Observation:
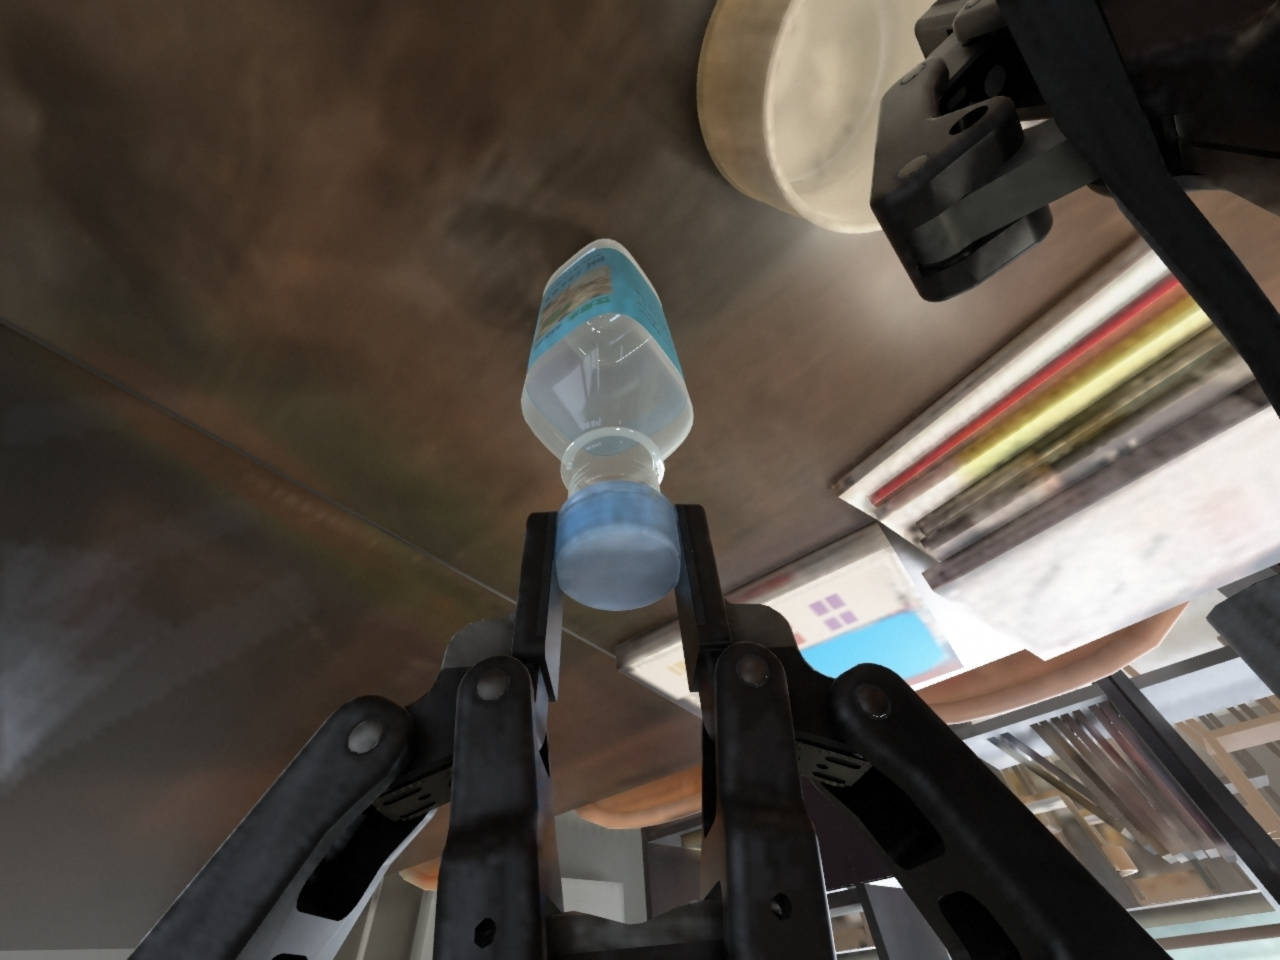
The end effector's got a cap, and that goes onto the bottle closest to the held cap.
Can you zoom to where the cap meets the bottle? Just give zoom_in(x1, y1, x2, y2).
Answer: zoom_in(500, 390, 720, 610)
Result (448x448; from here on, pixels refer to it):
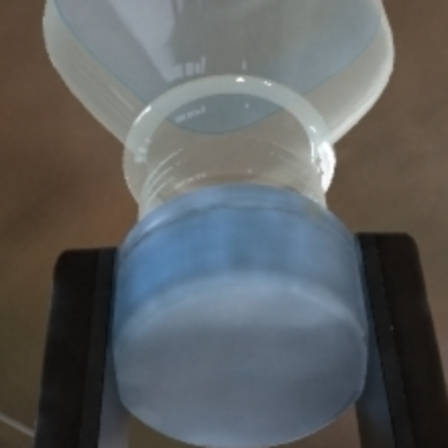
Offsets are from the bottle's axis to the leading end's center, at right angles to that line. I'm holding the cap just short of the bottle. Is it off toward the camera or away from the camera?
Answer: It's off toward the camera.
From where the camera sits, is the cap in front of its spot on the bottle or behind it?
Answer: in front
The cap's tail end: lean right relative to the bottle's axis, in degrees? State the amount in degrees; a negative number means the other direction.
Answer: -1.3
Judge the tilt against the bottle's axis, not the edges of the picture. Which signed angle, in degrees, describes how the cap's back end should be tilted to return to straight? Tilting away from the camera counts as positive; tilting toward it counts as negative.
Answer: +2.6°
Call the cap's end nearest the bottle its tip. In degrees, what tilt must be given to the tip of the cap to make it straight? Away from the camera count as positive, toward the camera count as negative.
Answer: -2.6°
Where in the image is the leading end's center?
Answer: (239, 276)
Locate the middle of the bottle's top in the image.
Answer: (234, 239)
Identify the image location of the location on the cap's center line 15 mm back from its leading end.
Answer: (242, 369)
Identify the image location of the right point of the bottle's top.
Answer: (330, 233)
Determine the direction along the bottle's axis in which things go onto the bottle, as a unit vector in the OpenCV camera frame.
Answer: [-0.08, -0.66, 0.75]
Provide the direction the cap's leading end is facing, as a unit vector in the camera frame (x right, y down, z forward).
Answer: [-0.06, -0.63, 0.78]
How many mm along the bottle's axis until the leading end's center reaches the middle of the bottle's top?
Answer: 12.7 mm
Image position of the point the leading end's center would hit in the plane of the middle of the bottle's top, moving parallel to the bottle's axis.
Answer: (235, 207)
